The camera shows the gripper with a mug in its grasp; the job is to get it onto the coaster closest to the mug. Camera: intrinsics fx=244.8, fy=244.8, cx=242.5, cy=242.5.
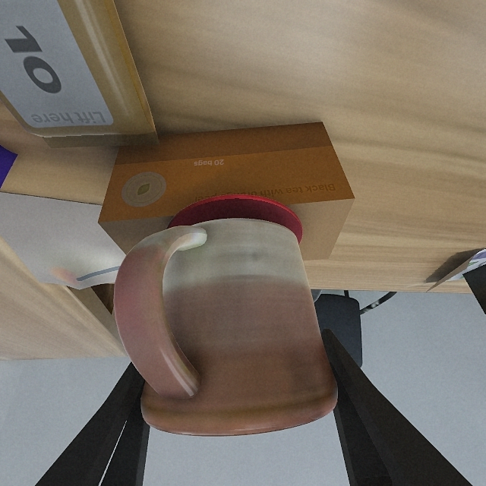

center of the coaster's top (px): (235, 243)
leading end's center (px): (233, 245)
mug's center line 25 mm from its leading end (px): (235, 287)
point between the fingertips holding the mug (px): (238, 339)
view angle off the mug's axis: 68°
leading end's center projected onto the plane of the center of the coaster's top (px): (233, 231)

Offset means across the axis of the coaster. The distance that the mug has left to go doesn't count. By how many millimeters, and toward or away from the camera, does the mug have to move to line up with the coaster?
14.9 mm away from the camera.

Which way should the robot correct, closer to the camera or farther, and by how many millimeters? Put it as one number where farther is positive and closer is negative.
+14.9 mm

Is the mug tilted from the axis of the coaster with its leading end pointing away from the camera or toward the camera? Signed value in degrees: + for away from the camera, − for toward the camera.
-9

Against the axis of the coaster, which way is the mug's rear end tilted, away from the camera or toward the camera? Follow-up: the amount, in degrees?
9° away
